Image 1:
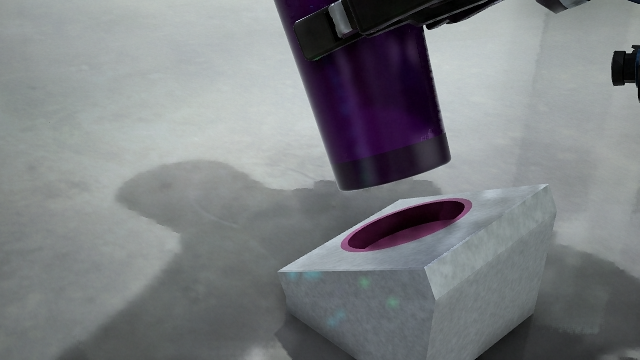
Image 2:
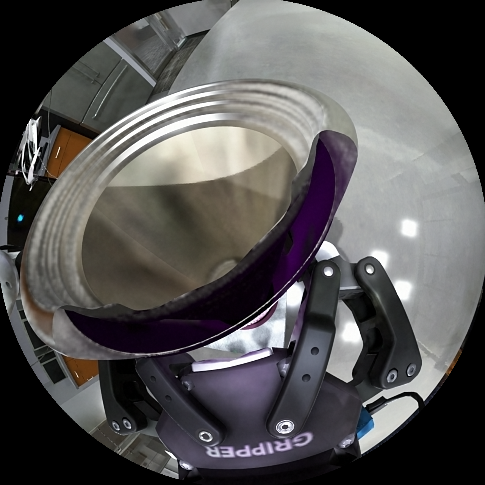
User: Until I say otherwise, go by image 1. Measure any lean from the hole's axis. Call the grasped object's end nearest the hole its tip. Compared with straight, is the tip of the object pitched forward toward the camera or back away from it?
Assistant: The tip is pitched forward toward the camera.

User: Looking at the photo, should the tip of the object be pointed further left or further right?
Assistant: It should be pointed further right.

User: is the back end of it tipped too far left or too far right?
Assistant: right

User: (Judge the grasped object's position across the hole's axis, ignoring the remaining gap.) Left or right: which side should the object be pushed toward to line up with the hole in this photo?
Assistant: left

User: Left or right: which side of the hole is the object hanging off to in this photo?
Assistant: right
